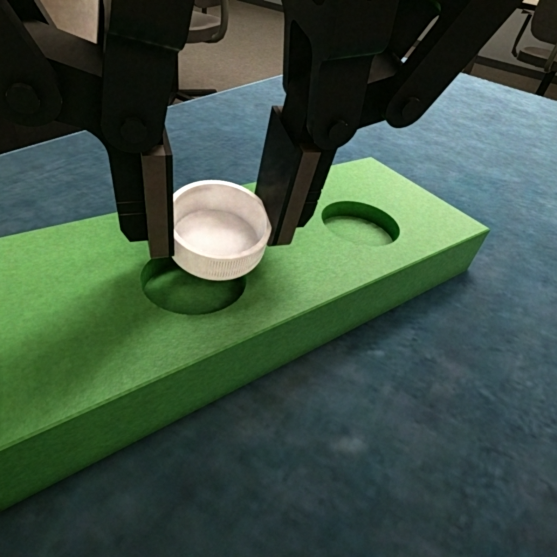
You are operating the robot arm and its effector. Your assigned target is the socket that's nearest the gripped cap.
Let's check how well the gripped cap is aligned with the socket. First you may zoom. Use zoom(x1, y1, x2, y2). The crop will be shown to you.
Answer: zoom(110, 160, 330, 380)
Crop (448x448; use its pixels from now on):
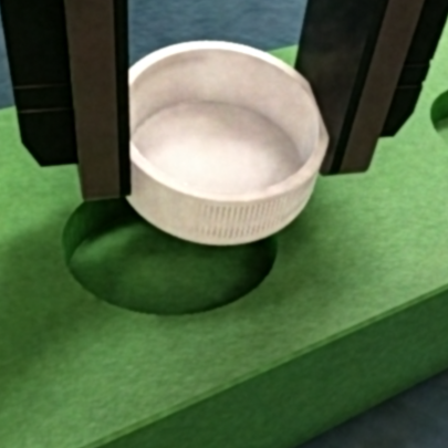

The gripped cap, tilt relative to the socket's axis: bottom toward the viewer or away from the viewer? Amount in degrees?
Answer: 13° away

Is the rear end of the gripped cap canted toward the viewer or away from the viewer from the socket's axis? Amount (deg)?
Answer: 13° toward

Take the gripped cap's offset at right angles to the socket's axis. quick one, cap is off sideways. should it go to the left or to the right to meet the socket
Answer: to the left

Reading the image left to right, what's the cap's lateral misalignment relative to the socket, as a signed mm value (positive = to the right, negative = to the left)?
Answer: +6.5 mm

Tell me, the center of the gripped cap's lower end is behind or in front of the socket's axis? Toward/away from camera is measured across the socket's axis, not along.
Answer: behind

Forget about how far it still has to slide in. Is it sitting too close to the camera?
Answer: No
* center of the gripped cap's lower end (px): [215, 171]
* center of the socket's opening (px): [172, 237]
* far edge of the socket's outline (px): [175, 173]
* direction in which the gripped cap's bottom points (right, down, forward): [-0.21, 0.57, 0.79]
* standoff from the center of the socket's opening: 6.2 mm
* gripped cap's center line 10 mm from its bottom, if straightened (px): [217, 119]
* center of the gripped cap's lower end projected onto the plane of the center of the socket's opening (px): [214, 201]
